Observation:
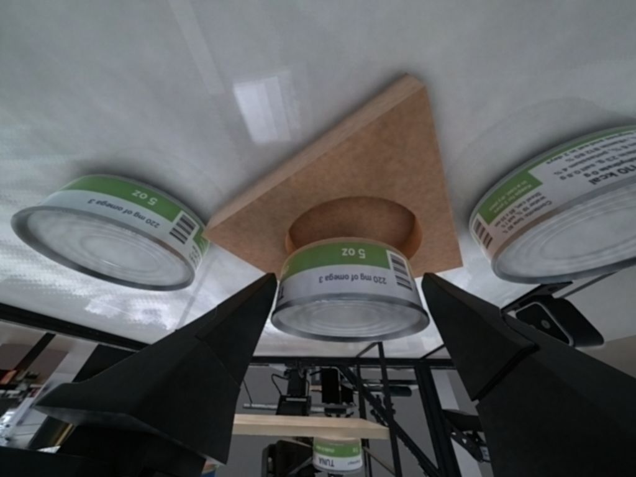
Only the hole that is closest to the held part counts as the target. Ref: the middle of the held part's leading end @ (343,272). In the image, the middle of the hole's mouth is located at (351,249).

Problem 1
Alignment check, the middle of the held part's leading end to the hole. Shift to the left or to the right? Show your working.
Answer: Leading end at (343,272), hole at (351,249)
Gap along the axis ≈ 8.2 mm
Pushed straight in, it lands at (342,262)
Its miss has a component of 9.2 px to the left
Scale that way ≈ 1.48 px/mm
Offset = 9.2 / 1.48 = 6.2 mm
So: Right
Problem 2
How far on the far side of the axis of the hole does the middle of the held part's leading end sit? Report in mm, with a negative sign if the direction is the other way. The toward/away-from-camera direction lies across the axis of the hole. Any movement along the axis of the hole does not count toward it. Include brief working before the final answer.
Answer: Leading end at (343,272), hole at (351,249)
Gap along the axis ≈ 8.2 mm
Pushed straight in, it lands at (342,262)
Its miss has a component of 12.7 px further from the camera
Scale that way ≈ 0.84 px/mm
Offset = 12.7 / 0.84 = 15.1 mm
So: +15.1
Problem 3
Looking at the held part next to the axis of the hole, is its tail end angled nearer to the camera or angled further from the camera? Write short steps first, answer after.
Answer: If it were straight, the held part would be seen about 60° from end-on
It's seen about 62° from end-on
Its tail end leans 62 - 60 = 2° further from the camera, so its leading end points nearer to the camera
So: Further
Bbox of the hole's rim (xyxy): [285, 196, 422, 280]
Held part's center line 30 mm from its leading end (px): (346,318)
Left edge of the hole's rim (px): (288,254)
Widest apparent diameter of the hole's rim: 137 px
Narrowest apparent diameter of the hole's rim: 84 px
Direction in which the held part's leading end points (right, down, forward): [0.04, -0.78, 0.63]
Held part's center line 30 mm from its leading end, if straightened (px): (346,318)
